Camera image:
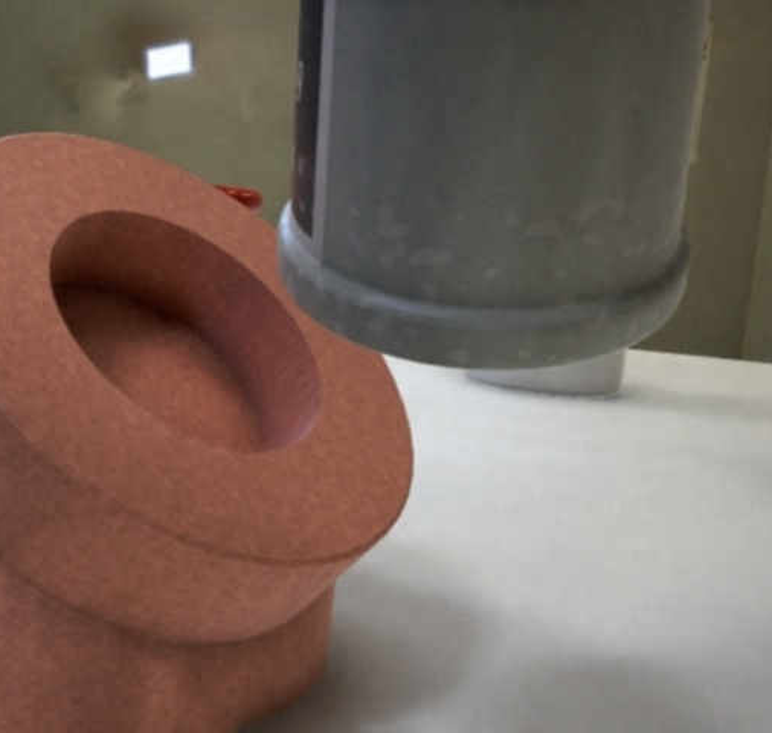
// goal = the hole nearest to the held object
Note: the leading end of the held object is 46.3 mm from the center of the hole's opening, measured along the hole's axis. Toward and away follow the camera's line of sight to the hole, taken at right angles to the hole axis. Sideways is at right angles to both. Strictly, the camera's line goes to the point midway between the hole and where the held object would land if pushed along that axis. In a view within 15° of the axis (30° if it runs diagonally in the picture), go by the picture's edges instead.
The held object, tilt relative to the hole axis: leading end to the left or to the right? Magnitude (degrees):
right, 34.6 deg

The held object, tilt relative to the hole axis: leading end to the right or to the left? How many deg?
right, 34.6 deg

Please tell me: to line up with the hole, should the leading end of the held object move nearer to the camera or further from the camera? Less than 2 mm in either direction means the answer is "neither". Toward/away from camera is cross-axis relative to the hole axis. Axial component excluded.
further

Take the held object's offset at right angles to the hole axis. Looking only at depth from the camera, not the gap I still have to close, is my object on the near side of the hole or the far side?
It's on the near side.

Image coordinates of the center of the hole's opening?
[192, 324]

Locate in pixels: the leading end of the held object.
[474, 268]

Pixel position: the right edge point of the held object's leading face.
[680, 306]

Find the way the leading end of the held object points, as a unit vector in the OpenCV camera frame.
[0.05, 0.84, 0.54]

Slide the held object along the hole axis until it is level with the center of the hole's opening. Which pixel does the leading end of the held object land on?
[255, 495]

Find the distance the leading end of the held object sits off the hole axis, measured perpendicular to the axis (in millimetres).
32.4 mm
